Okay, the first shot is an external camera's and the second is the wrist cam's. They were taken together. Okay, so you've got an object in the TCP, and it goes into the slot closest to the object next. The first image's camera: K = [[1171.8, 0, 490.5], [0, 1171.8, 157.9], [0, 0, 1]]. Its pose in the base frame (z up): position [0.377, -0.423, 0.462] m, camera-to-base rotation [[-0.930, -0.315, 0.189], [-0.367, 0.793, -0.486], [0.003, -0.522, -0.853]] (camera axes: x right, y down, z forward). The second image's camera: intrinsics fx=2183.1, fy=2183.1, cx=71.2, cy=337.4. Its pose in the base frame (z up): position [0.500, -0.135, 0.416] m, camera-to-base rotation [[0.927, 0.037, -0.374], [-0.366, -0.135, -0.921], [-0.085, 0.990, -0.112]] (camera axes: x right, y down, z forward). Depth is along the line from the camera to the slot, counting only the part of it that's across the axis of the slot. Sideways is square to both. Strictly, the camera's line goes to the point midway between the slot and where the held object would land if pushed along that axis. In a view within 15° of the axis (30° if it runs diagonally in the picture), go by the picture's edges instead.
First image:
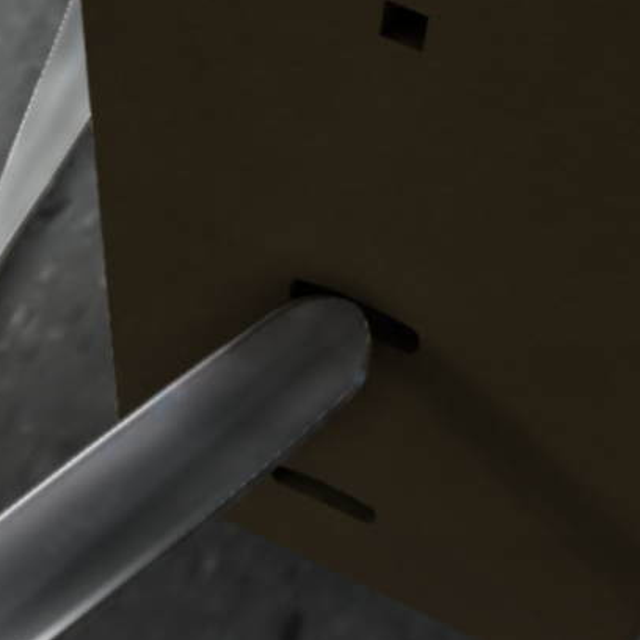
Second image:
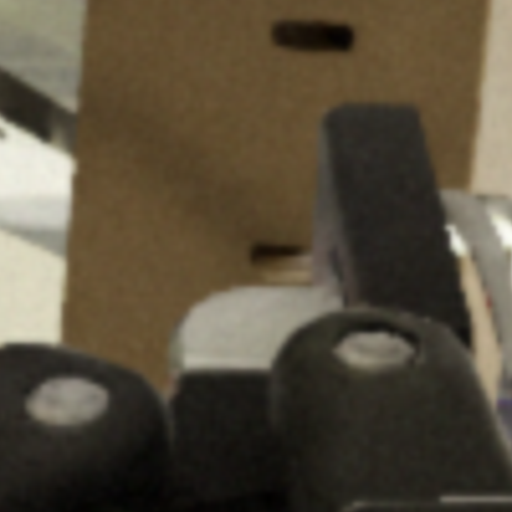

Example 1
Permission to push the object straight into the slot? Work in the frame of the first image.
No. Tilt the object's back end 19 degrees right and 15 degrees toward the camera, pivoting on its leading end. Shift the object 2 mm away from the camera. Then guide it straight in.
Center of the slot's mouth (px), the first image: (354, 314)
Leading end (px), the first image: (358, 311)
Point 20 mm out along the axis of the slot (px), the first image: (243, 499)
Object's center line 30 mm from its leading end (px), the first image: (65, 550)
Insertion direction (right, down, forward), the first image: [0.35, -0.64, 0.68]
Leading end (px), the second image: (283, 276)
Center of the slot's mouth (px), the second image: (290, 261)
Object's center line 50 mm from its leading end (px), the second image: (325, 262)
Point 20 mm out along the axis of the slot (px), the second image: (252, 273)
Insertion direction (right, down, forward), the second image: [0.38, -0.12, 0.92]
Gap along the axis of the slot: 1 mm
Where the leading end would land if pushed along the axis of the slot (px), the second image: (285, 275)
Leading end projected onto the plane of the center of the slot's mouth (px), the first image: (363, 302)
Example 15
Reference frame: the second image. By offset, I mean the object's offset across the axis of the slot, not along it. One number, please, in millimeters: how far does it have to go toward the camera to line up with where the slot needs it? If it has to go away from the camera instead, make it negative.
+2 mm
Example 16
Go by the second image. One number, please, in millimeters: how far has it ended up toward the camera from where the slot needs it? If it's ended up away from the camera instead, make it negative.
-2 mm
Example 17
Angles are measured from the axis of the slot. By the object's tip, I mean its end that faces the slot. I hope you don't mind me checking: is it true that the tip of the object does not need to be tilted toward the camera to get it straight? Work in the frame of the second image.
No
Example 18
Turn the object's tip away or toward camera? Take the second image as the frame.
toward
